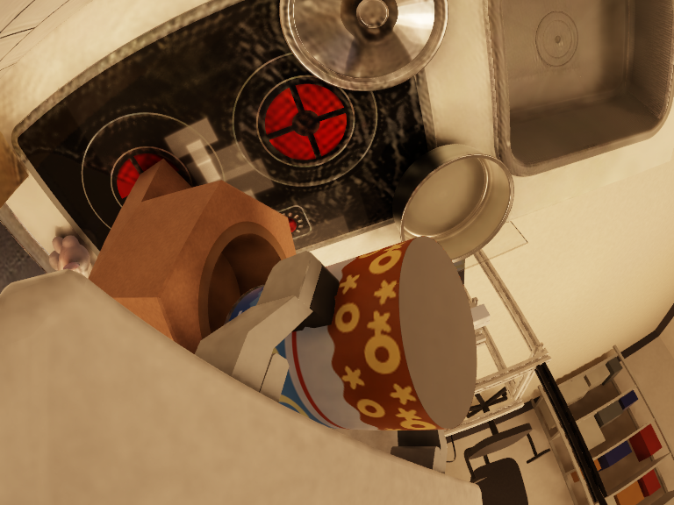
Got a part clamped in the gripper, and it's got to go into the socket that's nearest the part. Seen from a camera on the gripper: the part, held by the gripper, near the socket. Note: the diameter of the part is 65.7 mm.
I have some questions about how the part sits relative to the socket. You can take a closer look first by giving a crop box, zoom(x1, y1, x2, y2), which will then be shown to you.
zoom(80, 105, 480, 505)
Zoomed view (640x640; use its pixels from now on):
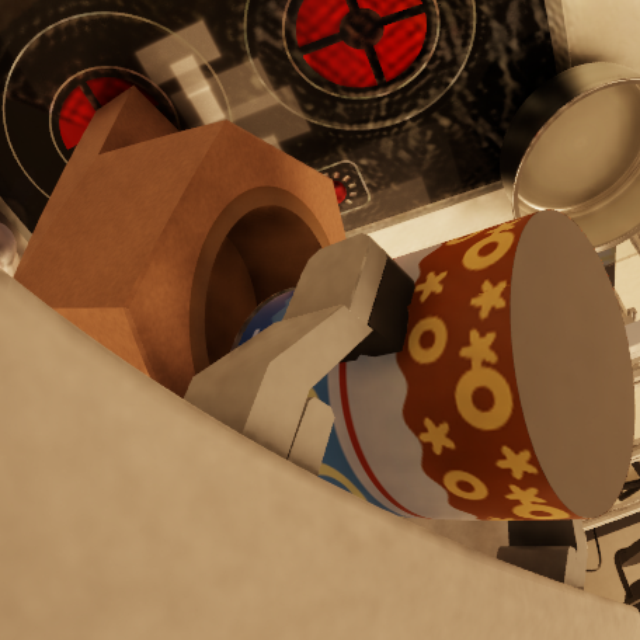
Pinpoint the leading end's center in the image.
[320, 398]
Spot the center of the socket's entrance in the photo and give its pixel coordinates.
[283, 324]
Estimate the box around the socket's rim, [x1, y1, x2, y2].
[204, 205, 338, 442]
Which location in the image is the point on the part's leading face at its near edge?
[223, 407]
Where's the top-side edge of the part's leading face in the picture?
[312, 287]
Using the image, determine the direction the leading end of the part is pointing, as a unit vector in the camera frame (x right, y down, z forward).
[-0.77, 0.27, 0.57]
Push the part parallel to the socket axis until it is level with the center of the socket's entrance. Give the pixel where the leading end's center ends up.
[284, 396]
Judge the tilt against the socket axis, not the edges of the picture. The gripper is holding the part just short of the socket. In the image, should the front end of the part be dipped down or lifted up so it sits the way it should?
up
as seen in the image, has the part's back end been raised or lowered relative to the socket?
it's been raised.
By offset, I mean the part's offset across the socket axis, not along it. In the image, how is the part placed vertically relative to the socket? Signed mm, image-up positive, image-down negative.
-22 mm
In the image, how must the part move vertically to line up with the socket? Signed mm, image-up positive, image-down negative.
+22 mm
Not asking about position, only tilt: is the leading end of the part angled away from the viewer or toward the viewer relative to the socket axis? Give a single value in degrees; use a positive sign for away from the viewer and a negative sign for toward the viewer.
+18
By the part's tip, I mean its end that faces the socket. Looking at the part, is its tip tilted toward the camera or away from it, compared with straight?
away
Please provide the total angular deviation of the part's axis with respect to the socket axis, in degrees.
19
